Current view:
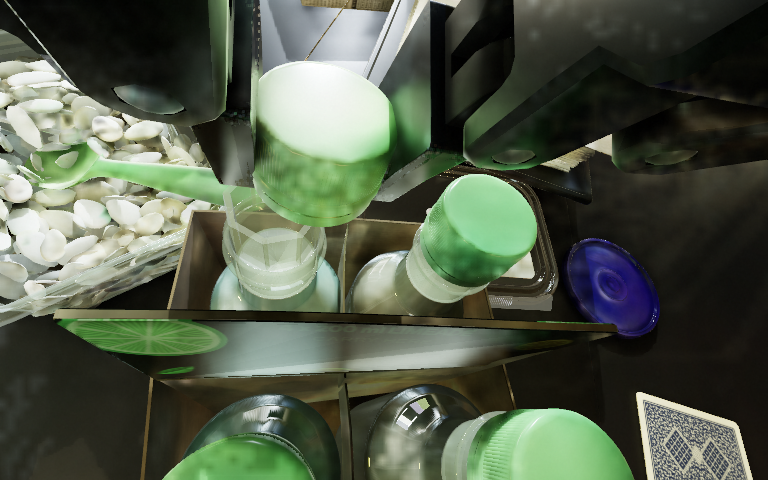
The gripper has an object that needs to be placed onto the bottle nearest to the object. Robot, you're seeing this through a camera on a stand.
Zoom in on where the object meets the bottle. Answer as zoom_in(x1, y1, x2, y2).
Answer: zoom_in(210, 0, 470, 260)
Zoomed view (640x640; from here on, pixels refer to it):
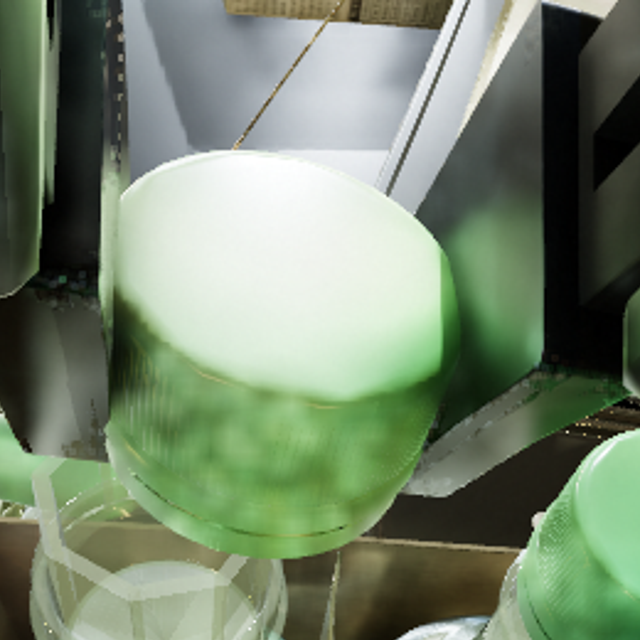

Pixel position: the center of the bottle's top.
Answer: x=157, y=497

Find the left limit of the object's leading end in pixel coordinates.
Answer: x=101, y=415

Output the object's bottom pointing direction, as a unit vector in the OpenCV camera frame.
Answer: [-0.30, 0.49, 0.82]

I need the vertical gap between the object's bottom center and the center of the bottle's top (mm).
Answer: 6.6 mm

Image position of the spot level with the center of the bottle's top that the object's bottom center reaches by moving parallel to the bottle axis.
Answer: x=255, y=478

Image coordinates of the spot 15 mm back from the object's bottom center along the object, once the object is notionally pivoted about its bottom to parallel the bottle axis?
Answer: x=275, y=298

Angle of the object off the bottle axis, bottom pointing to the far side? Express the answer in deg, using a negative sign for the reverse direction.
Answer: -1

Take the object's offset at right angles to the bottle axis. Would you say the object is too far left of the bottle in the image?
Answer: No

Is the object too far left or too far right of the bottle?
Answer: right

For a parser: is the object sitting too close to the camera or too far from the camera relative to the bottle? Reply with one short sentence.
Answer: It is too far from the camera.

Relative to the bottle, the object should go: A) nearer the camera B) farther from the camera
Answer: A

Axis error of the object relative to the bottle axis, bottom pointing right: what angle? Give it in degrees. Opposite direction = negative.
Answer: -4

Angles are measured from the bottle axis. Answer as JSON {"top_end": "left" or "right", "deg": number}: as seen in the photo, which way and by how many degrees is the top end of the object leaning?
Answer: {"top_end": "right", "deg": 4}
